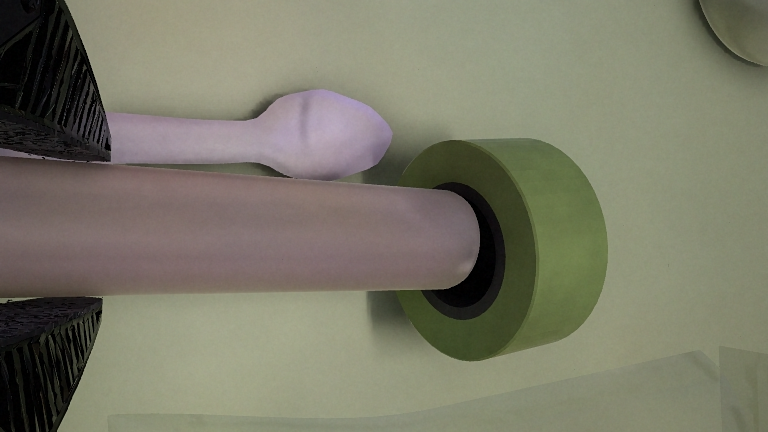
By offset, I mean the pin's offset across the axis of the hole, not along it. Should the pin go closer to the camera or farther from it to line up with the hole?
Farther
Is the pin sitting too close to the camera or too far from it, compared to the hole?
Too close
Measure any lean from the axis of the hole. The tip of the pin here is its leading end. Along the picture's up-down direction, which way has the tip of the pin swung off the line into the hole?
Downward
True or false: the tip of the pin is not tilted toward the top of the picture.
True
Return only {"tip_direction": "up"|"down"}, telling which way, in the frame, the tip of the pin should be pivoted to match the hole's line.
{"tip_direction": "up"}
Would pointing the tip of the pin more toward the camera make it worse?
No
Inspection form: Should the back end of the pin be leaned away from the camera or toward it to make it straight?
The back end should be leaned 2° away from the camera.
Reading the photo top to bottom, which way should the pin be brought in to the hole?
Toward the bottom
